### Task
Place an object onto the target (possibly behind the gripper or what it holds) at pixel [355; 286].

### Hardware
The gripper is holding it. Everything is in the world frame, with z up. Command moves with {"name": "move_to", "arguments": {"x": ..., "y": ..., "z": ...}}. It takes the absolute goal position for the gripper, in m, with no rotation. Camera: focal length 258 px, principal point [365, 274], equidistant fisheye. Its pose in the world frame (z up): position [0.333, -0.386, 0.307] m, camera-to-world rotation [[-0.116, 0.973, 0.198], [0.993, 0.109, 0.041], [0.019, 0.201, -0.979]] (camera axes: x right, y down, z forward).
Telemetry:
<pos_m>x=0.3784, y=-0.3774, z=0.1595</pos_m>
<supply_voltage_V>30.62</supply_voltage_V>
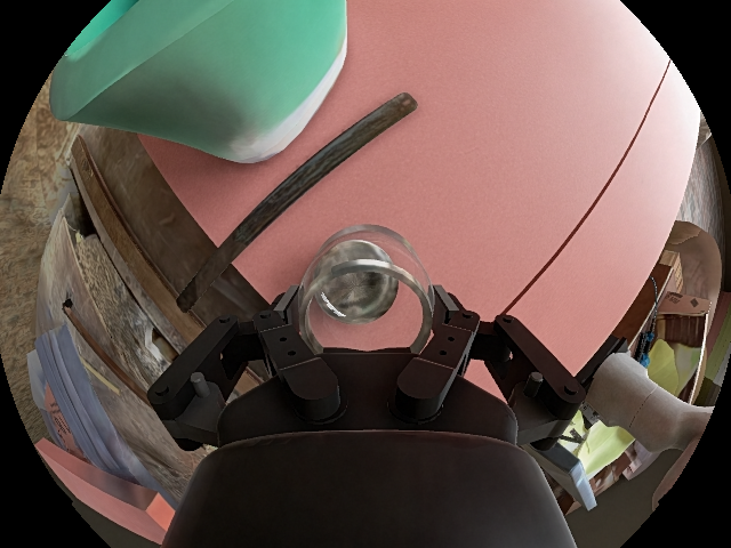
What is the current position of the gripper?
x=0.3784, y=-0.3774, z=0.1595
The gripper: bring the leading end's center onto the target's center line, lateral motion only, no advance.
{"name": "move_to", "arguments": {"x": 0.3911, "y": -0.3847, "z": 0.1595}}
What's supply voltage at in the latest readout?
30.62 V
